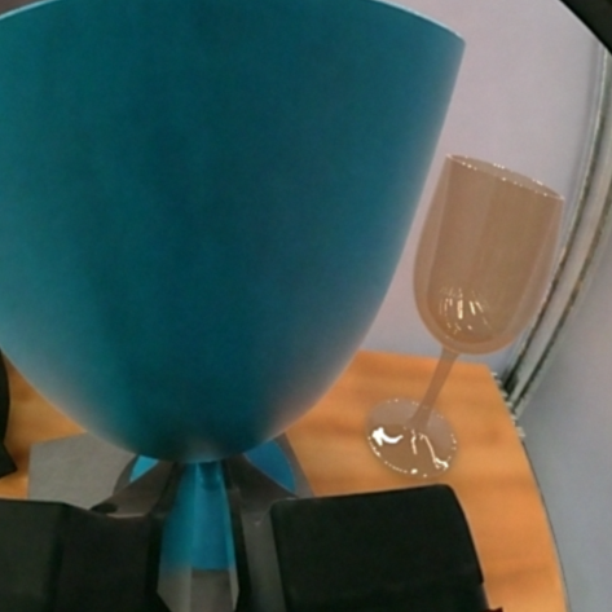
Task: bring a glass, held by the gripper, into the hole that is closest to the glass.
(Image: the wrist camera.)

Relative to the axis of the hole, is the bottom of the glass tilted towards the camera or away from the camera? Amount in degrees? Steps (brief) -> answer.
If it were straight, the glass would be seen about 31° from end-on
It's seen about 22° from end-on
Its tail end leans 31 - 22 = 9° towards the camera, so its bottom points away from the camera
Answer: away, 9°

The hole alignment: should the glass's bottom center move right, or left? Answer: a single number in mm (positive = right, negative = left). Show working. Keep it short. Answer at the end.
Bottom at [211, 488], hole at [193, 497]
Gap along the axis ≈ 7.2 mm
Pushed straight in, it lands at [212, 496]
Its miss has a component of 19.3 px right
Scale that way ≈ 2.12 px/mm
Offset = 19.3 / 2.12 = 9.1 mm
Answer: -9.1

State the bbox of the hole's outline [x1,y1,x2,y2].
[111, 432, 278, 578]

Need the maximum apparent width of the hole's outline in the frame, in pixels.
168 px

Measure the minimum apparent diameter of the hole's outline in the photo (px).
144 px

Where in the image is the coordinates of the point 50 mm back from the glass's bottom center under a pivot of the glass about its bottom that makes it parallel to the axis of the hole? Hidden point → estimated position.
[202, 416]
